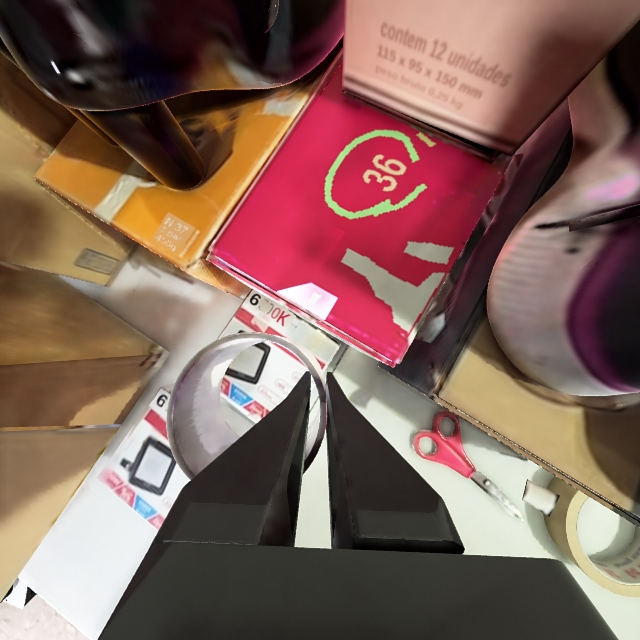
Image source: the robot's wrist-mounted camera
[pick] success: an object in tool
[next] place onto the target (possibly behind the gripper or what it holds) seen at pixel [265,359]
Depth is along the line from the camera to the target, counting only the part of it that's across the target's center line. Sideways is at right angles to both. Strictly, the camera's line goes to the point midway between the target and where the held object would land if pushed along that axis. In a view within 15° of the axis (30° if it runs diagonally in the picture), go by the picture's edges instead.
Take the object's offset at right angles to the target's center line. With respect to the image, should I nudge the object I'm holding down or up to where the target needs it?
up
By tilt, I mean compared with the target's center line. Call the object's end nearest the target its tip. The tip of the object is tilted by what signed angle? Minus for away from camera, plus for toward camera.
-2.2°
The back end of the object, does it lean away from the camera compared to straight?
No
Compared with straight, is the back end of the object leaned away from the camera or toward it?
Toward the camera
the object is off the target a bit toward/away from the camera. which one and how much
toward, 7.8 mm
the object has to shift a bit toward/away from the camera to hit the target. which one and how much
away, 7.8 mm
